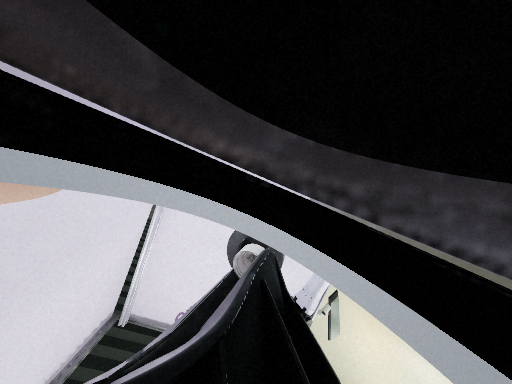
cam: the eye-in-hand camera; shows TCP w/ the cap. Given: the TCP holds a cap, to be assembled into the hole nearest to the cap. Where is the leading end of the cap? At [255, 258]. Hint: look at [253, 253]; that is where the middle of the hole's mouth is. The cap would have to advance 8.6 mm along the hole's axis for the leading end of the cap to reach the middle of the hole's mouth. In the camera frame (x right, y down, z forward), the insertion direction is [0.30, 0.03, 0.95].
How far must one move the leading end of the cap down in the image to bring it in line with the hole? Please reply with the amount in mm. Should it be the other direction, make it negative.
-0.7
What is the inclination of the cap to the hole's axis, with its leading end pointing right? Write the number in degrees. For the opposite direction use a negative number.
3
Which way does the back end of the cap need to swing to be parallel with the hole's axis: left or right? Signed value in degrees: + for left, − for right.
-3
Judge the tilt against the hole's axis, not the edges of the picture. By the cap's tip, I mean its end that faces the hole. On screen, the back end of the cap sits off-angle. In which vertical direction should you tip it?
Up
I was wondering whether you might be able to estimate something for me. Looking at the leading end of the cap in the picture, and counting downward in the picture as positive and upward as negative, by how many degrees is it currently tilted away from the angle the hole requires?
-12°
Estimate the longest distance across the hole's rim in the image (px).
36 px
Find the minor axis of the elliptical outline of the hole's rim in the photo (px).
31 px
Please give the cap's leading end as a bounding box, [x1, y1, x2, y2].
[240, 243, 271, 273]
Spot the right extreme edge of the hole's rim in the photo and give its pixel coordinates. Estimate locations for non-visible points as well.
[270, 255]
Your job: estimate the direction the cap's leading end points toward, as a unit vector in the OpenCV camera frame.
[0.35, -0.18, 0.92]
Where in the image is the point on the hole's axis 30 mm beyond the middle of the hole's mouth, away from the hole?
[240, 267]
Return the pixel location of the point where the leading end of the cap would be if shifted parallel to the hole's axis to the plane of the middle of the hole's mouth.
[258, 255]
